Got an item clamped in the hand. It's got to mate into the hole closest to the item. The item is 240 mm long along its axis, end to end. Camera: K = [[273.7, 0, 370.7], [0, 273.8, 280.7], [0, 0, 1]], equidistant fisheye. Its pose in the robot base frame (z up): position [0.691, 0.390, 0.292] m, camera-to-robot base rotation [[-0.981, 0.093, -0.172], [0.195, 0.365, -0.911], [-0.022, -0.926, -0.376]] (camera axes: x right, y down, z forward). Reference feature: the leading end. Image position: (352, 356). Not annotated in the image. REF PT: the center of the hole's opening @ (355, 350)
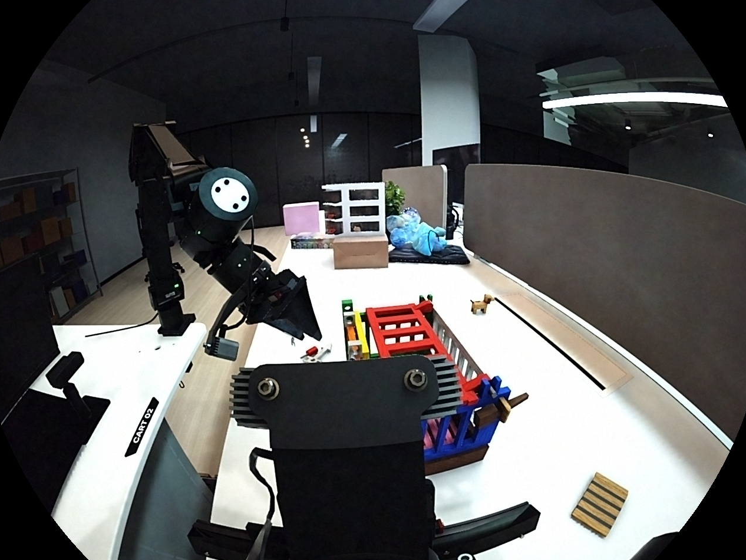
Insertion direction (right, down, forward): [-0.16, -0.36, 0.92]
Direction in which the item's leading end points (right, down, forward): [-0.08, -0.45, 0.89]
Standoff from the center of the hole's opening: 3.7 mm
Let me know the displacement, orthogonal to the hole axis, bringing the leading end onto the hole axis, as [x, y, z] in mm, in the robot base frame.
[-4.2, 0.1, 4.5]
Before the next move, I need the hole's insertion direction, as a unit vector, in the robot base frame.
[-0.04, -1.00, -0.01]
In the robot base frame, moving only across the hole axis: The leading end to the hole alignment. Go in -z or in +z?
+z
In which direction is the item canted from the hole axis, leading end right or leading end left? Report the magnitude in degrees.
Hard to tell from this view: probably between 37.0 deg left and 15.0 deg right. A closer look or another angle would help.
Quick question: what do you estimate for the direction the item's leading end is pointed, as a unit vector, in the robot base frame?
[-0.12, -0.99, 0.09]
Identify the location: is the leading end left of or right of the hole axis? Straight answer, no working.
Left
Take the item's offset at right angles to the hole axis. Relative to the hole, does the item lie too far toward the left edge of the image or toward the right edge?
It lies too far toward the left edge.
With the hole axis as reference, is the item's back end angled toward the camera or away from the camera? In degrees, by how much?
Hard to tell from this view: somewhere between 1.0 deg toward and 50.0 deg away. A closer look or another angle would help.
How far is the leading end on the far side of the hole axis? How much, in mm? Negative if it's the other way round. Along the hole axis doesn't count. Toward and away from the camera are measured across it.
4.1
